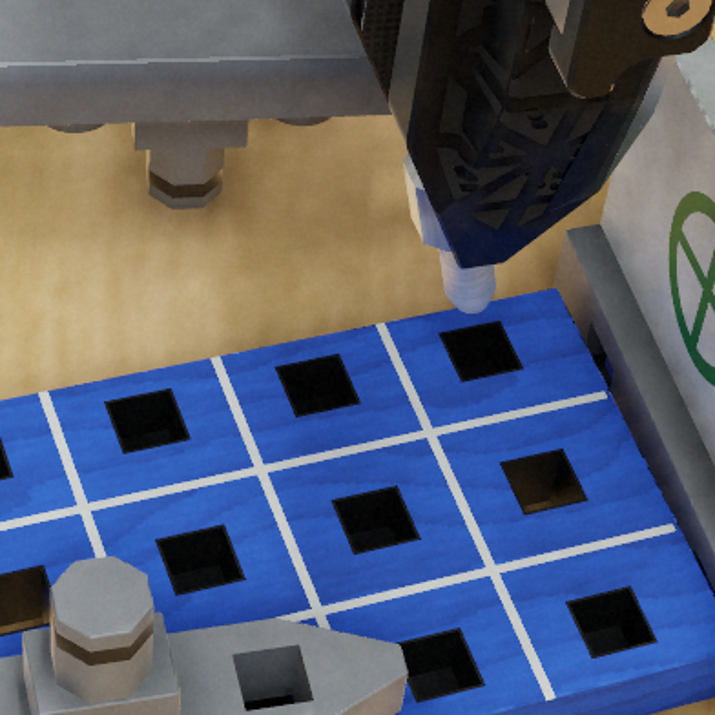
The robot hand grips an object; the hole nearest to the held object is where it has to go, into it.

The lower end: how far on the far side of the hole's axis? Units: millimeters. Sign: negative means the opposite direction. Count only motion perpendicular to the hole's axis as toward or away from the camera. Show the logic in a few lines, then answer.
Lower end at x=472, y=302, hole at x=480, y=351
Gap along the axis ≈ 10.8 mm
Pushed straight in, it lands at x=462, y=359
Its miss has a component of 11.2 px nearer to the camera
Scale that way ≈ 5.86 px/mm
Offset = 11.2 / 5.86 = 1.9 mm
Answer: -1.9

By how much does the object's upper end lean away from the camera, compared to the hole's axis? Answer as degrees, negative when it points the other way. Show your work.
If it were straight, the object would be seen about 43° from end-on
It's seen about 40° from end-on
Its upper end leans 43 - 40 = 3° nearer to the camera, so its lower end points further from the camera
Answer: -3

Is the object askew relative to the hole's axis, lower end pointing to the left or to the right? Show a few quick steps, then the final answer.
Lower end at x=472, y=302
10 mm back along its center line: x=465, y=249
If it were straight, that would be at x=482, y=246
The difference has a component of 16.0 px to the left
At about 8.25 px/mm, that's 16.0 / 8.25 = 1.9 mm
Its upper end leans asin(1.9 / 10) = 11° that way, so its lower end points to the right
Answer: Right
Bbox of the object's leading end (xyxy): [451, 286, 493, 318]
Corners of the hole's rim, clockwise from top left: x=441, y=334, x=498, y=323, x=520, y=367, x=462, y=379
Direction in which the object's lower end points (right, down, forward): [0.07, 0.59, 0.80]
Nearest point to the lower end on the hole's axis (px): x=491, y=294
